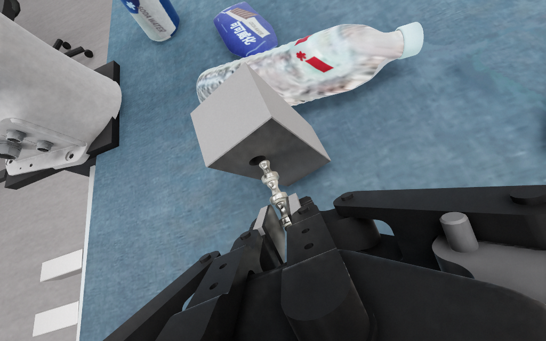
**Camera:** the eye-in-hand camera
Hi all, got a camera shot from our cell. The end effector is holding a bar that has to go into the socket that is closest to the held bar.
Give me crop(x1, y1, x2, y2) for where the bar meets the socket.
crop(210, 140, 310, 240)
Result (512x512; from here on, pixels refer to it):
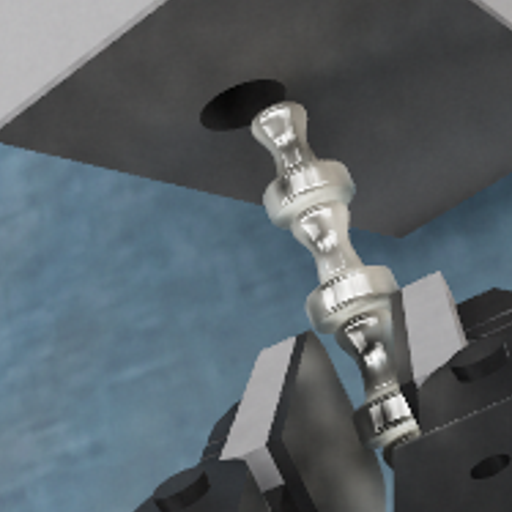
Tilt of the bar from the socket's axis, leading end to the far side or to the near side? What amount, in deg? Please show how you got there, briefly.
Leading end at [274, 111]
30 mm back along its center line: [354, 304]
If it were straight, that would be at [356, 304]
The difference has a component of 0.4 px to the near side
At about 2.06 px/mm, that's 0.4 / 2.06 = 0.2 mm
Its back end leans asin(0.2 / 30) = 0° that way
Final answer: 0°
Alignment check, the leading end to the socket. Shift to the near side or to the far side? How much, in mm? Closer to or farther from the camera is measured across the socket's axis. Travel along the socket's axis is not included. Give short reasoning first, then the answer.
Leading end at [274, 111], socket at [243, 105]
Gap along the axis ≈ 3.0 mm
Pushed straight in, it lands at [267, 93]
Its miss has a component of 2.0 px to the near side
Scale that way ≈ 3.23 px/mm
Offset = 2.0 / 3.23 = 0.6 mm
Final answer: 0.6 mm to the far side
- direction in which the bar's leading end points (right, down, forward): [-0.36, -0.84, 0.40]
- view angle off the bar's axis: 64°
